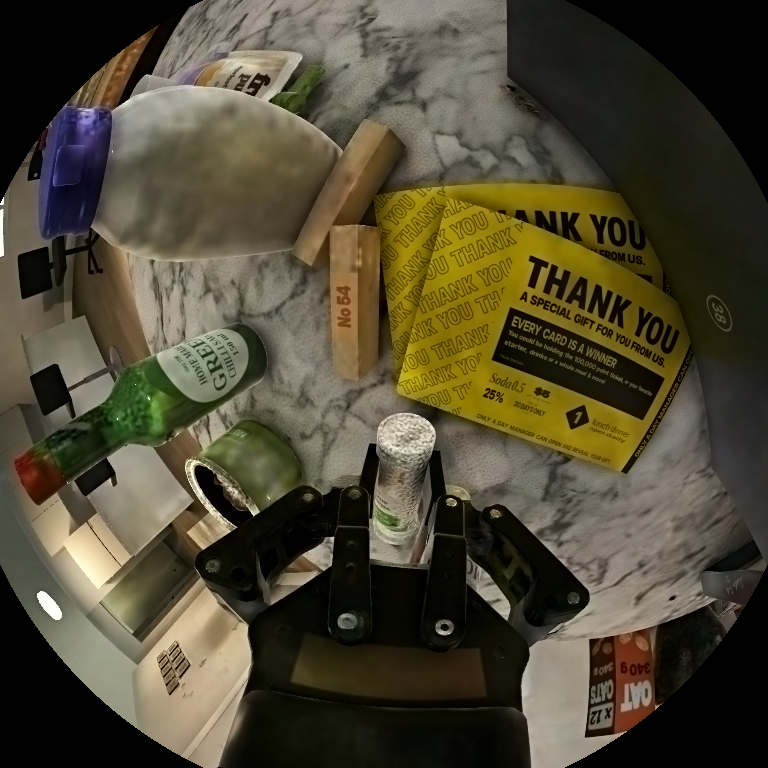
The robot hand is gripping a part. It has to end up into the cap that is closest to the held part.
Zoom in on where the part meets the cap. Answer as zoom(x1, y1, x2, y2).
zoom(320, 370, 510, 560)
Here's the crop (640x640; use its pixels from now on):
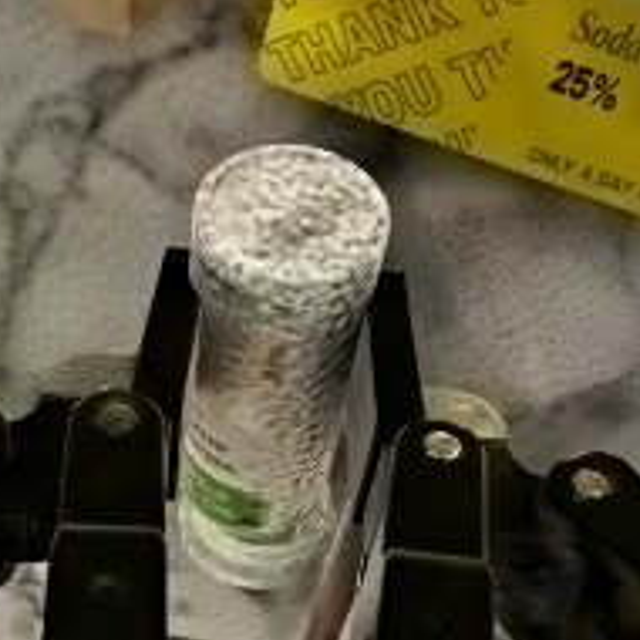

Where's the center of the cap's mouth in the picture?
[263, 492]

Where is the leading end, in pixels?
[250, 491]

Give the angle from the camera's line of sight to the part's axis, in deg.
29°

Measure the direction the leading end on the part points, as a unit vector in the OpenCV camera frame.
[-0.05, 0.82, 0.58]

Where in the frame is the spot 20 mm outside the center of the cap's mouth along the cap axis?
[275, 429]

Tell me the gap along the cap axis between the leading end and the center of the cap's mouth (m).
0.0030 m

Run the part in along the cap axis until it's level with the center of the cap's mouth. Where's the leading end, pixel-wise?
[248, 500]

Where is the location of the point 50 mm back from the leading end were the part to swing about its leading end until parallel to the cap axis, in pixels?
[281, 309]

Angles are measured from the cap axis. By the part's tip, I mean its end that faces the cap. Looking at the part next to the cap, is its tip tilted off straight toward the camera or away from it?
Its tip is tilted off away from the camera.

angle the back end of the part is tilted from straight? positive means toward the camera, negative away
+11°

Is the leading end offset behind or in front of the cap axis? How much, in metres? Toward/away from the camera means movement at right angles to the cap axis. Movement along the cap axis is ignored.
in front, 0.0028 m

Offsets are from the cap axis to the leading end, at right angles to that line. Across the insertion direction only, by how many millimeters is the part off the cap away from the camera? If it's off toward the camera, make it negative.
-2.8 mm

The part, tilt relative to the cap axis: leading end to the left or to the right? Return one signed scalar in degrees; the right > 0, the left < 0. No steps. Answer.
0

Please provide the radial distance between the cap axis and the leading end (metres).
0.0039 m

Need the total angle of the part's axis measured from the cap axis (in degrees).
11°
